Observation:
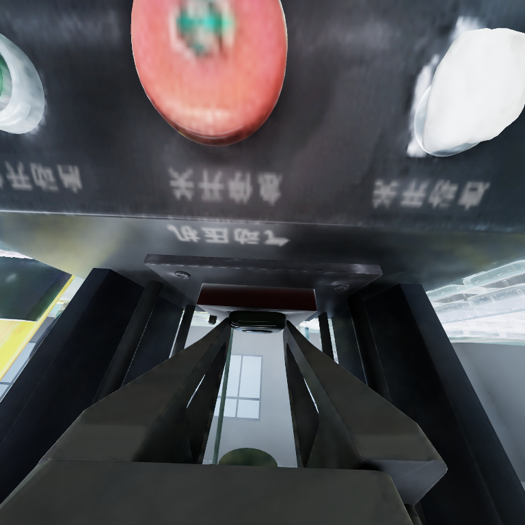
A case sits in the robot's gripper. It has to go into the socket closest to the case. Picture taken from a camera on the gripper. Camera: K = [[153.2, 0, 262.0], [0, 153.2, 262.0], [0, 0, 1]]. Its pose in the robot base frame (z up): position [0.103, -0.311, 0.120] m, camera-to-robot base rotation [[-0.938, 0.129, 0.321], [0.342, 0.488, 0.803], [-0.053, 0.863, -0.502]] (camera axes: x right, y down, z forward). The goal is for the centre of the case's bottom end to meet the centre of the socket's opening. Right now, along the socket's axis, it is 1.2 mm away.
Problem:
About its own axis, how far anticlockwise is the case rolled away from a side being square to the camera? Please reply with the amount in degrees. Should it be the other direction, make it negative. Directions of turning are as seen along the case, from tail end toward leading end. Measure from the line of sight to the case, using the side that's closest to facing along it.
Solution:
2
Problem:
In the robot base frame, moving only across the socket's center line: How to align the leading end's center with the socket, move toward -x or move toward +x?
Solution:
+x
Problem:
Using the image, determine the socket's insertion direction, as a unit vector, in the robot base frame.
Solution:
[0.00, 0.00, -1.00]
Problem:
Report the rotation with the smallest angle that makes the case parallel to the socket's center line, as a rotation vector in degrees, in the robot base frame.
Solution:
[2, 0, 0]
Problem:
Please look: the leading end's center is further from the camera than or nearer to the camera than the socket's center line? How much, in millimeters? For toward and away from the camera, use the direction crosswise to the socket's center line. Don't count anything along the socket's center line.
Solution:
Hard to tell from this view: somewhere between 34.0 mm nearer and 14.0 mm nearer. I'd look again from closer, or from another side.
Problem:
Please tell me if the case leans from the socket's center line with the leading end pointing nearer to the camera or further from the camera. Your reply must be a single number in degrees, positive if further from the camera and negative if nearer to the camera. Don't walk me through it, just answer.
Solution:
-2
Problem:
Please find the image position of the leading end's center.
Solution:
[258, 316]
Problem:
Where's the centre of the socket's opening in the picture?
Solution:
[257, 318]
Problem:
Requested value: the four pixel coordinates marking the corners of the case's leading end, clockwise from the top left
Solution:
[227, 309], [287, 311], [280, 321], [237, 319]
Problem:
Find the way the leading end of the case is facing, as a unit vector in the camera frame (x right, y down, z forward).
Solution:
[0.03, -0.88, 0.48]
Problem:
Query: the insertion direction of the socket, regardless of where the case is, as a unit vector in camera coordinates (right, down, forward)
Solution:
[0.05, -0.86, 0.50]
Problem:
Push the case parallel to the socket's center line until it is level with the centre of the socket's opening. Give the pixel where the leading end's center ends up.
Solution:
[258, 314]
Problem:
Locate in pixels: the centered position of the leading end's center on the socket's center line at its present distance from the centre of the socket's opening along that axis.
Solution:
[257, 320]
